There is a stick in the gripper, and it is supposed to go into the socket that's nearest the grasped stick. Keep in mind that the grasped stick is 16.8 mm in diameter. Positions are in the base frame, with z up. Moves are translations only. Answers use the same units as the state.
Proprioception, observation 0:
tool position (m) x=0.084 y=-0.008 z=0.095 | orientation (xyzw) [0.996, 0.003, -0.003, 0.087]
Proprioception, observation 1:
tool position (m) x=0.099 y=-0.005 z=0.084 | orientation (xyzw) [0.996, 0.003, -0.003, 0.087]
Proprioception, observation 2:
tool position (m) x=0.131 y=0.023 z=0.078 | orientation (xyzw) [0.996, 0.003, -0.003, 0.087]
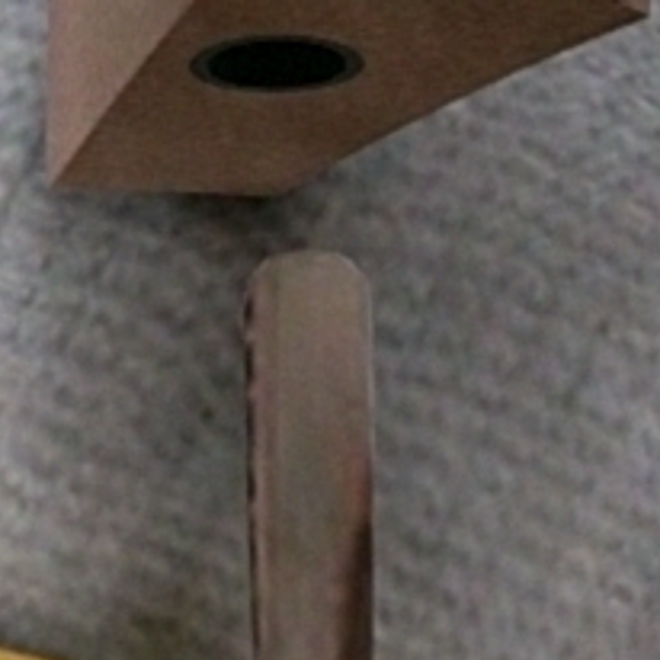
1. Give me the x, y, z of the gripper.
x=0.131 y=0.023 z=0.078
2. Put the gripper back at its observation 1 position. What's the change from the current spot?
x=-0.032 y=-0.028 z=0.006
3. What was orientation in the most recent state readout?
[0.996, 0.003, -0.003, 0.087]
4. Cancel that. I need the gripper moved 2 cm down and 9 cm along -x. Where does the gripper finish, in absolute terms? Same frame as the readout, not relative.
x=0.041 y=0.023 z=0.058
